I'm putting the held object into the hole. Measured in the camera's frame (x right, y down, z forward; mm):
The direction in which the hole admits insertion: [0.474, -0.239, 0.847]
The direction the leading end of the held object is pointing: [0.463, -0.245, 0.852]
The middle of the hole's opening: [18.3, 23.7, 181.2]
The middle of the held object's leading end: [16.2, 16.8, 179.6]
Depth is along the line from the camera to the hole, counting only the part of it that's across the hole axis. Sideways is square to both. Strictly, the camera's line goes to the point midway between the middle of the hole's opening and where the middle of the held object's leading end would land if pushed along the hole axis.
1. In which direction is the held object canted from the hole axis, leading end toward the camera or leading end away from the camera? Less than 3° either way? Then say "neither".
neither
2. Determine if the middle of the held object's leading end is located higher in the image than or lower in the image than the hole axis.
higher
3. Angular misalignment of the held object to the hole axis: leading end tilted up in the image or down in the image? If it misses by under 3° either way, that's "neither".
neither
